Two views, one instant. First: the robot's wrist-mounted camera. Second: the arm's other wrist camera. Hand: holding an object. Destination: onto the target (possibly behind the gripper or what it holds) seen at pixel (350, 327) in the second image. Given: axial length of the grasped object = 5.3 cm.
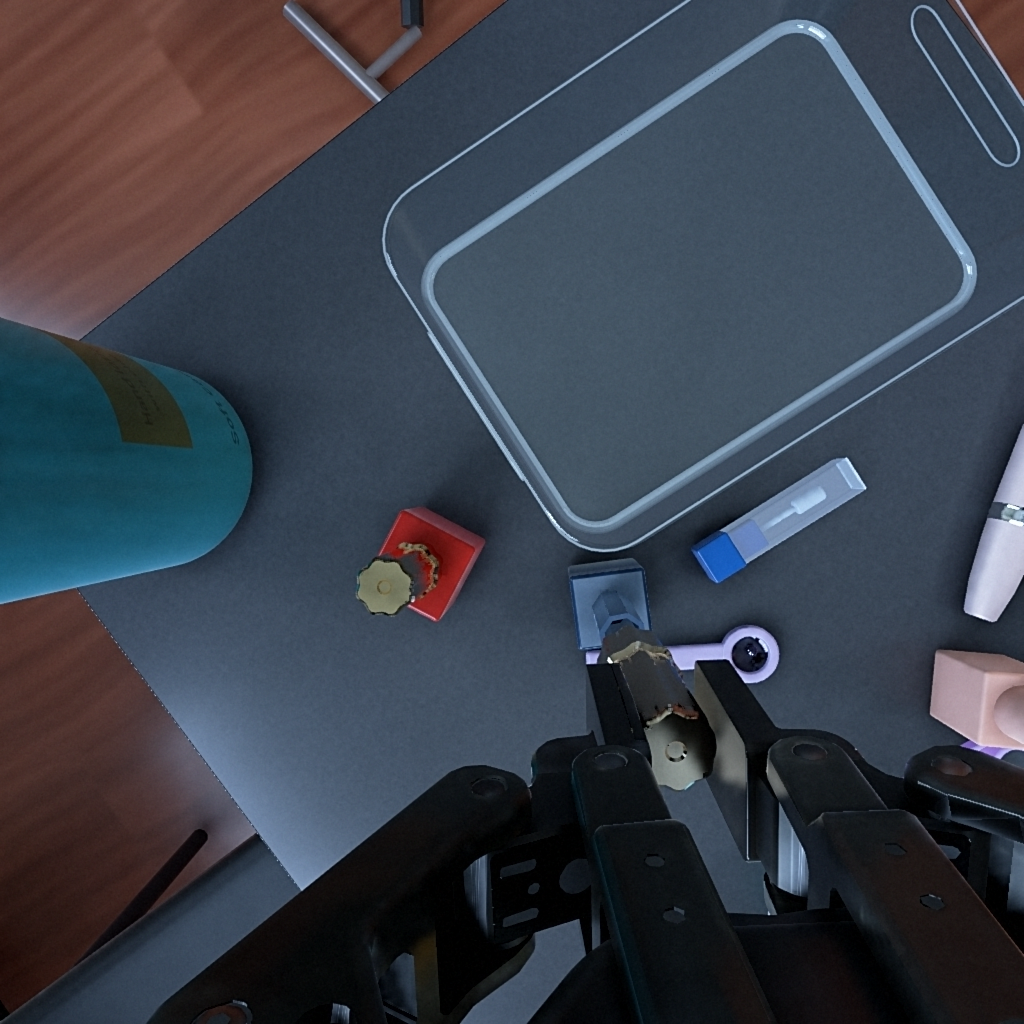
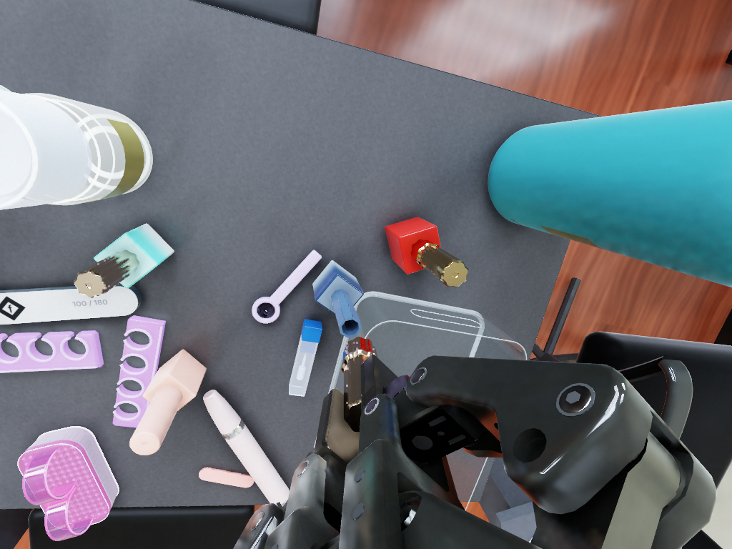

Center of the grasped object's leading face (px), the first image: (630, 658)
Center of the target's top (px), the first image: (623, 636)
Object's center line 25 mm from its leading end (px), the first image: (648, 695)
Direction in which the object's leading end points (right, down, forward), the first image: [-0.01, -0.15, 0.99]
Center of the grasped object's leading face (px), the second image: (359, 351)
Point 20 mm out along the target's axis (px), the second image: (356, 343)
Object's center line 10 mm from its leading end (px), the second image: (360, 361)
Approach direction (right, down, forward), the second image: [-0.19, -0.30, 0.94]
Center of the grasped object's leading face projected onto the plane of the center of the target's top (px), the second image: (351, 327)
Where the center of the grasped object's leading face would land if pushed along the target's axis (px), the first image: (621, 636)
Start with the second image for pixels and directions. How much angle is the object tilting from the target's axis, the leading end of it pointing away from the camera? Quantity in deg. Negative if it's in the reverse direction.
4
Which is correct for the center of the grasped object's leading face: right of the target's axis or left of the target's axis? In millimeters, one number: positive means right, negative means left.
0.4
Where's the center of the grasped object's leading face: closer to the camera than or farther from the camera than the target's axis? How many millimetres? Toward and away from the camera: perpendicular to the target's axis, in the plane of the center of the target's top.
0.1 mm closer
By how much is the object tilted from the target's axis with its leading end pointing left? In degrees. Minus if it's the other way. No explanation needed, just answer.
-6
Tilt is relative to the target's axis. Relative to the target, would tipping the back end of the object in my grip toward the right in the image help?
Yes
